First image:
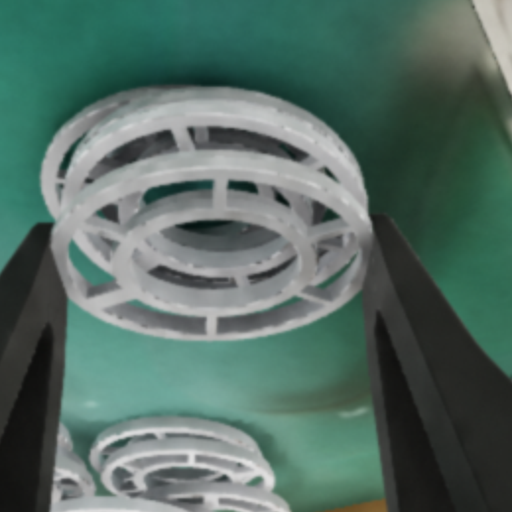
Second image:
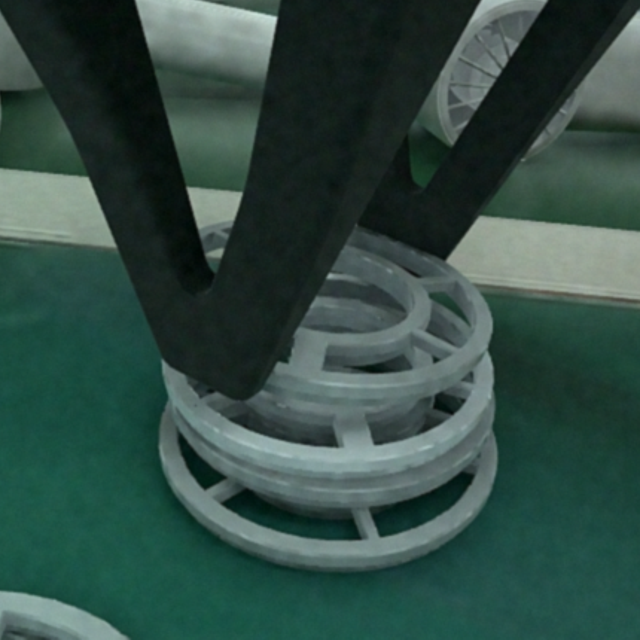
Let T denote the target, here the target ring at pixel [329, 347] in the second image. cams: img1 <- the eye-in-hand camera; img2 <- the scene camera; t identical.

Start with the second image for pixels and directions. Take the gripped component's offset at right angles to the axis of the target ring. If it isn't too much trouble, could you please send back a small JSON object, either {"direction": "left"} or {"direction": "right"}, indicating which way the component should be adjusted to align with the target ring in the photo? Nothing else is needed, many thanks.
{"direction": "right"}
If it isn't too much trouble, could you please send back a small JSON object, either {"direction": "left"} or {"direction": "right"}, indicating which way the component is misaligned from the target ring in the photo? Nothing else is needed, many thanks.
{"direction": "left"}
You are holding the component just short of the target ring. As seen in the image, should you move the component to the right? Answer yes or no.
Yes
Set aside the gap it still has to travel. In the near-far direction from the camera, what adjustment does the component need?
Move it nearer the camera.
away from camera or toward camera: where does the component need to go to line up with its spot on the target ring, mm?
toward camera, 1.5 mm
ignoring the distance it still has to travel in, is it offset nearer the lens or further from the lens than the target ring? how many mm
further from the lens, 1.5 mm
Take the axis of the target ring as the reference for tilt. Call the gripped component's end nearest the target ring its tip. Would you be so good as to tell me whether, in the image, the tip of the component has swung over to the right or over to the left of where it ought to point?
It has swung 5° over to the left.
